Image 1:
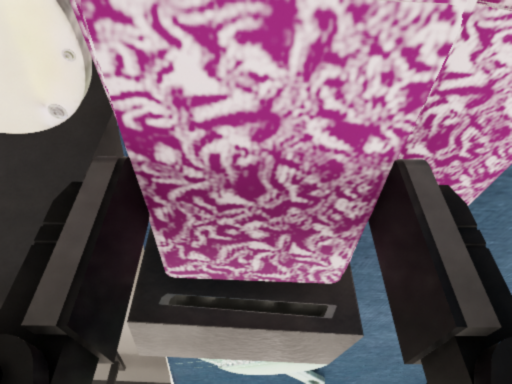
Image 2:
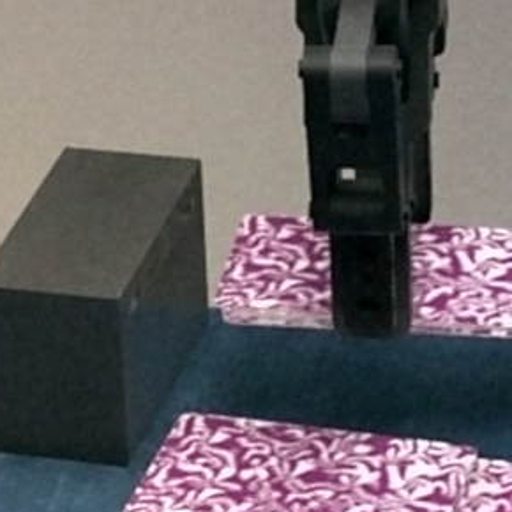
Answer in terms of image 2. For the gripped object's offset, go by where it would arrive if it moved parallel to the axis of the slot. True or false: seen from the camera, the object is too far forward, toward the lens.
False

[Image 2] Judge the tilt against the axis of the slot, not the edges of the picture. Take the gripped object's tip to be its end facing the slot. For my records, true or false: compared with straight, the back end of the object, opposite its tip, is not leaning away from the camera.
False

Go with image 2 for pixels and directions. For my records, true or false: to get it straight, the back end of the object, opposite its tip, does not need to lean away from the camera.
True

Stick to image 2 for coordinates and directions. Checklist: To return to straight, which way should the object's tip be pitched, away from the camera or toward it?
The tip should be pitched 8° away from the camera.

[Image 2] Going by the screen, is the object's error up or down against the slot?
The error is down on the screen.

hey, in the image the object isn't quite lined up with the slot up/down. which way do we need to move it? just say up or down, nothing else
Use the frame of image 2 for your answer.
up

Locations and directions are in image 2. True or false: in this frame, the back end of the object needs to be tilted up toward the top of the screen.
False

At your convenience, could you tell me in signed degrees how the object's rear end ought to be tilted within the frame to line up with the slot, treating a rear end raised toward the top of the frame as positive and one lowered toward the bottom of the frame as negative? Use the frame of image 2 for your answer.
-3°

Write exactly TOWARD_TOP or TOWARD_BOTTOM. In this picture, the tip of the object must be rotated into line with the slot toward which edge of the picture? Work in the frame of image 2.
TOWARD_TOP
